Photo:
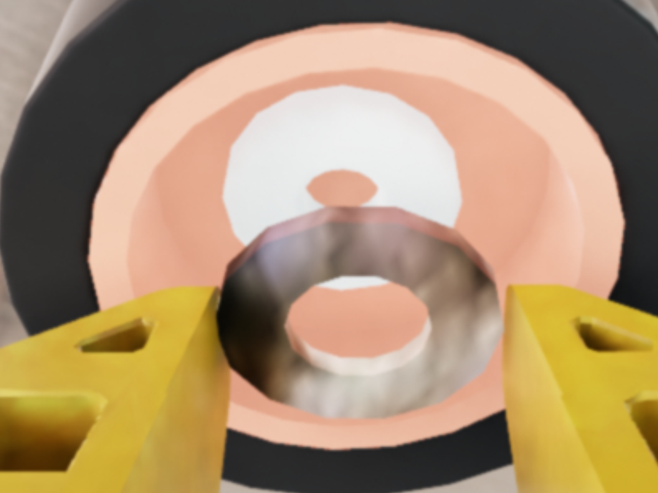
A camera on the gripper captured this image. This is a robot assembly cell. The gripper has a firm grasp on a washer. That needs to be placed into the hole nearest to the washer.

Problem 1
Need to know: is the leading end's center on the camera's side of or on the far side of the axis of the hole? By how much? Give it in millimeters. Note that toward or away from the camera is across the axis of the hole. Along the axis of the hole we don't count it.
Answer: 2 mm to the far side
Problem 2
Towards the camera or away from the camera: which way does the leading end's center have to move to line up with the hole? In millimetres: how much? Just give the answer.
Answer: 2 mm towards
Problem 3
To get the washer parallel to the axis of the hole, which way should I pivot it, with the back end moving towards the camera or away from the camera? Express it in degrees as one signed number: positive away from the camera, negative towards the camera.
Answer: -1
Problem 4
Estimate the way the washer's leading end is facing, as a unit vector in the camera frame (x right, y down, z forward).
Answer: [0.03, -0.54, 0.84]
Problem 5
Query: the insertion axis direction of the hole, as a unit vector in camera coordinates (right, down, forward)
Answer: [0.02, -0.52, 0.85]
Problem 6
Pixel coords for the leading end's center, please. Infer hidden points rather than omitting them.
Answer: (357, 310)
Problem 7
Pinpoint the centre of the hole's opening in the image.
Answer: (350, 268)
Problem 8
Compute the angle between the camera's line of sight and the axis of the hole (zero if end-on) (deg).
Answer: 44
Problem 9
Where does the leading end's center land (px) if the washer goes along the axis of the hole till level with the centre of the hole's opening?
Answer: (357, 282)
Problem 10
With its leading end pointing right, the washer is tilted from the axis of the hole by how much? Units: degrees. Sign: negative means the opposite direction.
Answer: 1
